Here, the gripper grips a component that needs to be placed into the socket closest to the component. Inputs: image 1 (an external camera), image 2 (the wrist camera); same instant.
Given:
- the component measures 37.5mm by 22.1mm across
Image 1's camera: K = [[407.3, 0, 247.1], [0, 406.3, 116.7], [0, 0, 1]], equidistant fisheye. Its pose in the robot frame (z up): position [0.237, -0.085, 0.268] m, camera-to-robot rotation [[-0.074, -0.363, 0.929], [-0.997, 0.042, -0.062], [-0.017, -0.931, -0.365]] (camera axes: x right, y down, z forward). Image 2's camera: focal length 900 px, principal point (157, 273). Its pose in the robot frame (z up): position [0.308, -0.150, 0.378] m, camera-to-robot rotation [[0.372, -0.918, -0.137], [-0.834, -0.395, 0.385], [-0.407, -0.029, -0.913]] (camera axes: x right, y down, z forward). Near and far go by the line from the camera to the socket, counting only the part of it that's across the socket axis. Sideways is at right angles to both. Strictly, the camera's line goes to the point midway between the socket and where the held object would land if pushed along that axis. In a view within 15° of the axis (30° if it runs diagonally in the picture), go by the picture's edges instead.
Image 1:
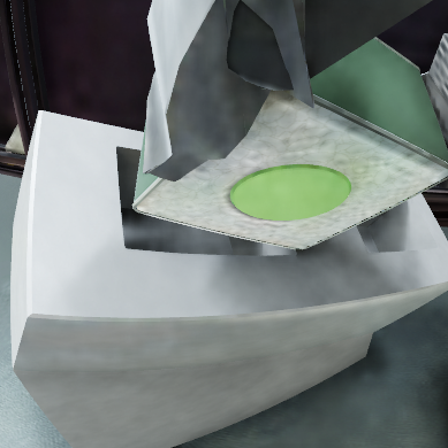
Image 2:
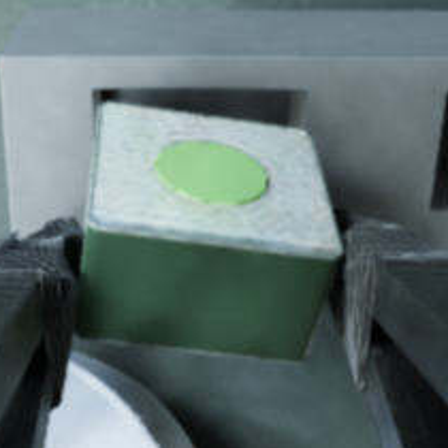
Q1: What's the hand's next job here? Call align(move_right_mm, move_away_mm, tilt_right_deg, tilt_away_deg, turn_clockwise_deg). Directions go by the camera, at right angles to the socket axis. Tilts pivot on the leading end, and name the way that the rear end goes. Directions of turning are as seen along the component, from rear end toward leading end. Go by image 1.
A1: align(0.3, 0.8, -9, 8, -9)
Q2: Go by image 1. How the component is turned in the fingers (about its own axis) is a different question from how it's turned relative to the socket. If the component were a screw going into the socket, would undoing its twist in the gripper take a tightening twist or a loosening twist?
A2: It would take a loosening twist of 9.3 degrees.
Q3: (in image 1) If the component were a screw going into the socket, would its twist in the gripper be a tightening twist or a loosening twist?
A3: It would be a tightening twist of 9.3 degrees.
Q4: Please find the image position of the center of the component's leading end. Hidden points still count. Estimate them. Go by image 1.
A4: (225, 183)
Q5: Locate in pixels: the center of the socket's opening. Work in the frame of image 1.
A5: (209, 204)
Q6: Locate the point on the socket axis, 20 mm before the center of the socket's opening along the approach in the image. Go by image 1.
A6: (260, 144)
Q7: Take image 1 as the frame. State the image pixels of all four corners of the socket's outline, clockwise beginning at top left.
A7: (115, 145), (267, 171), (297, 255), (124, 249)
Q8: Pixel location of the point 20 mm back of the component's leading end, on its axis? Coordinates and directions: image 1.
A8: (289, 134)
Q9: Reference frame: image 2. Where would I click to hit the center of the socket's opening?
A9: (198, 150)
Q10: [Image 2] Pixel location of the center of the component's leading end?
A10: (195, 166)
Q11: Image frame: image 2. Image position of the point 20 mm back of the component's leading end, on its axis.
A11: (199, 230)
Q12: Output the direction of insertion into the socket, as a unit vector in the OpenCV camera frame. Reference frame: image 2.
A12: [0.01, -0.44, 0.90]
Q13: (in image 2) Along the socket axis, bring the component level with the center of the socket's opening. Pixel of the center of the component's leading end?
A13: (194, 152)
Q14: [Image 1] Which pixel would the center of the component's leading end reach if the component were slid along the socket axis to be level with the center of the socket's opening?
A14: (206, 205)
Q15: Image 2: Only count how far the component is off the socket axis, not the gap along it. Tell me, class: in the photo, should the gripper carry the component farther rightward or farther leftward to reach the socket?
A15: It should carry it farther rightward.
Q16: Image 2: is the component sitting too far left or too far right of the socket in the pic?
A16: too far left
